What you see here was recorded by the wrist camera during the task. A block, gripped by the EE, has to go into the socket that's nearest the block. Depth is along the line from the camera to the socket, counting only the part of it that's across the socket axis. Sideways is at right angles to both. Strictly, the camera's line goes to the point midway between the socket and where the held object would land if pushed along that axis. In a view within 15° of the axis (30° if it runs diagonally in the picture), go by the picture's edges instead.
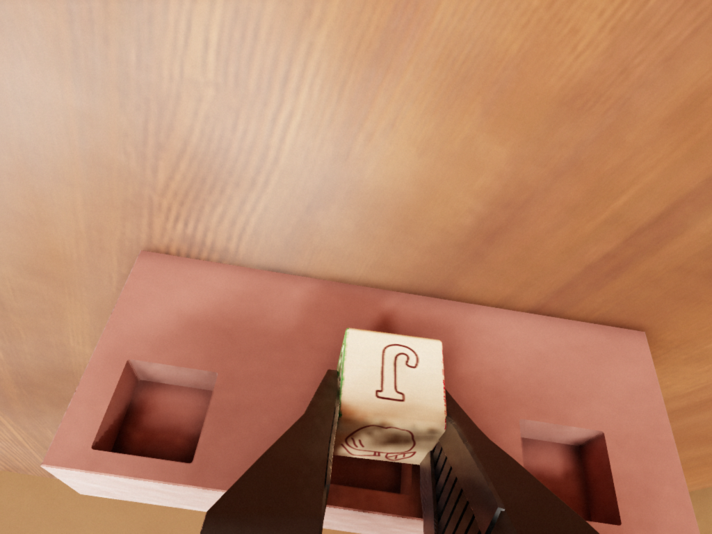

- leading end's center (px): (376, 416)
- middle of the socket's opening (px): (366, 439)
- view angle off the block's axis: 26°
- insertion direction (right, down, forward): [-0.13, 0.58, 0.80]
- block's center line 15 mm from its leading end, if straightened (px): (384, 400)
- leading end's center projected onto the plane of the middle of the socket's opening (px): (374, 420)
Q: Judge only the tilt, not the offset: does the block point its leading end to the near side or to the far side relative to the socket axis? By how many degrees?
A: 5° to the near side
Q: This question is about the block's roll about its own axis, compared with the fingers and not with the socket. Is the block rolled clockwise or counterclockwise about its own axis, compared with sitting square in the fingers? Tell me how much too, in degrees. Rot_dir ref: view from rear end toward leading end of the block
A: 1° counterclockwise
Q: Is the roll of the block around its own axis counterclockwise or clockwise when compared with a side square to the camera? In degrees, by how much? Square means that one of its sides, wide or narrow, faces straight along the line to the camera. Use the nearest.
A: 19° counterclockwise
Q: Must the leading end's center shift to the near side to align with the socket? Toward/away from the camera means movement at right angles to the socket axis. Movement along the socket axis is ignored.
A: yes
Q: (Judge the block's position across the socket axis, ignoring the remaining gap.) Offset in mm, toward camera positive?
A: -7.1 mm
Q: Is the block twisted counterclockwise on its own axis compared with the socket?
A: yes
